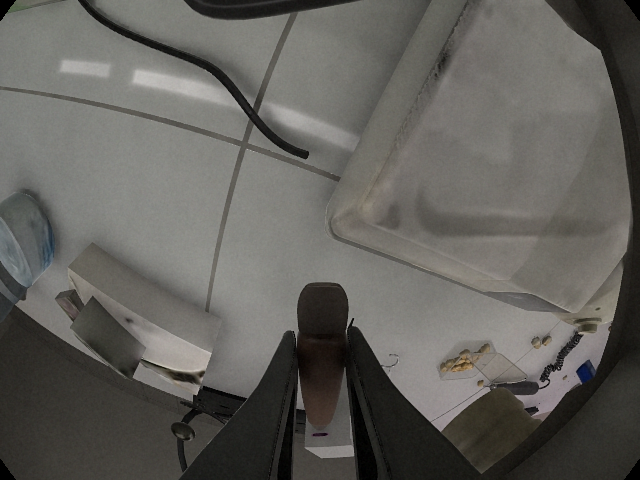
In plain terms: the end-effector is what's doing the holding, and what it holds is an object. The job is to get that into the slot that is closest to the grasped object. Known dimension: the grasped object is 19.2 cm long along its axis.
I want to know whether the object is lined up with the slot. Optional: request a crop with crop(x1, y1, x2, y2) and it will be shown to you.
crop(260, 370, 360, 470)
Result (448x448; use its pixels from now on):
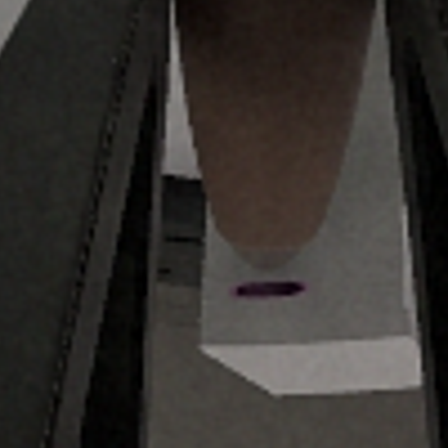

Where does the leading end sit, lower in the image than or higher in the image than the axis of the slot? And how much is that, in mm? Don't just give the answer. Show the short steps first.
Leading end at (266, 269), slot at (269, 289)
Gap along the axis ≈ 5.1 mm
Pushed straight in, it lands at (273, 276)
Its miss has a component of 12.8 px toward the top of the picture
Scale that way ≈ 4.57 px/mm
Offset = 12.8 / 4.57 = 2.8 mm
Answer: higher, 2.8 mm

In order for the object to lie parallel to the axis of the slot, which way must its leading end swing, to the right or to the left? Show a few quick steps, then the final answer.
Leading end at (266, 269)
50 mm back along its center line: (268, 213)
If it were straight, that would be at (176, 184)
The difference has a component of 87.8 px to the right
At about 6.15 px/mm, that's 87.8 / 6.15 = 14.3 mm
Its tail end leans asin(14.3 / 50) = 17° that way, so its leading end points to the left
Answer: right

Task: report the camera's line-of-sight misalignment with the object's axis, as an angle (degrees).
11°
